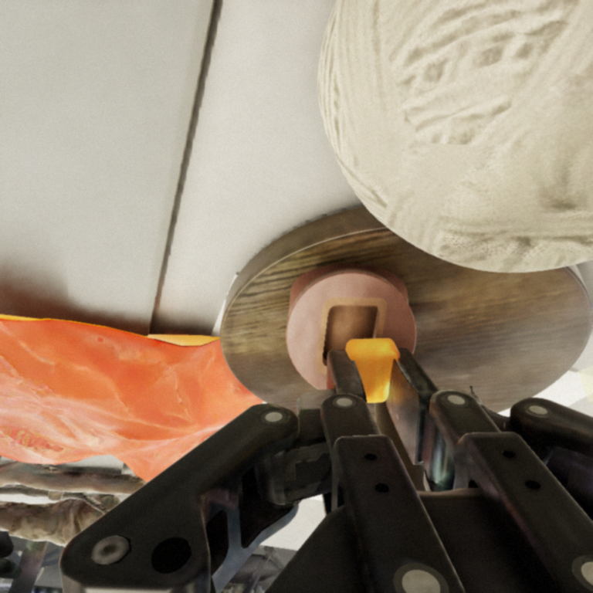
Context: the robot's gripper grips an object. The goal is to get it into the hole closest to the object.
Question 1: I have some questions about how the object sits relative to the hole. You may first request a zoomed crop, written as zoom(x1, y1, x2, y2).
zoom(300, 280, 450, 430)
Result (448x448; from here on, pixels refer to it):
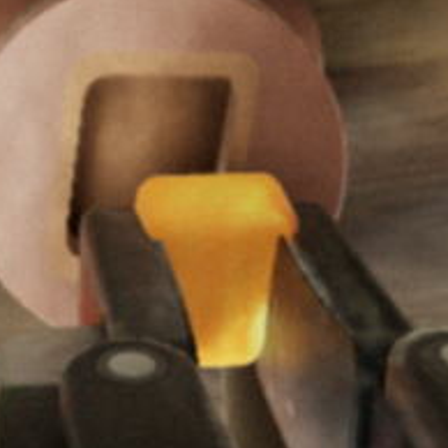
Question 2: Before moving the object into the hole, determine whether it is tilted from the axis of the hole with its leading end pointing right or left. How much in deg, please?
0 degrees
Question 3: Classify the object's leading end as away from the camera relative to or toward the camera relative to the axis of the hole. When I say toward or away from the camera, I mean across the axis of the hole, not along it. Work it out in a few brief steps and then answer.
Leading end at [194, 240], hole at [150, 168]
Gap along the axis ≈ 8.0 mm
Pushed straight in, it lands at [188, 219]
Its miss has a component of 57.6 px away from the camera
Scale that way ≈ 7.86 px/mm
Offset = 57.6 / 7.86 = 7.3 mm
Answer: Away
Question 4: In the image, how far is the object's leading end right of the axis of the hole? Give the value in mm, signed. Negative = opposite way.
2.9
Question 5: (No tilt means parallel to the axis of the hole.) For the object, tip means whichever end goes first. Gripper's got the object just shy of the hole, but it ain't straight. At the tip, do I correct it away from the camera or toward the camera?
Away
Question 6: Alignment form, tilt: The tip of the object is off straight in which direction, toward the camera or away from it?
The tip is off straight by 18° toward the camera.
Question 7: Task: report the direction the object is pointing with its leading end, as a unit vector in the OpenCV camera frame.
[-0.04, -0.48, 0.88]
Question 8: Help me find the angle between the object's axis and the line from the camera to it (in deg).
38 degrees
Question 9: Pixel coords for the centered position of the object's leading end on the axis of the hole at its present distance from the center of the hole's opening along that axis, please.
[155, 187]
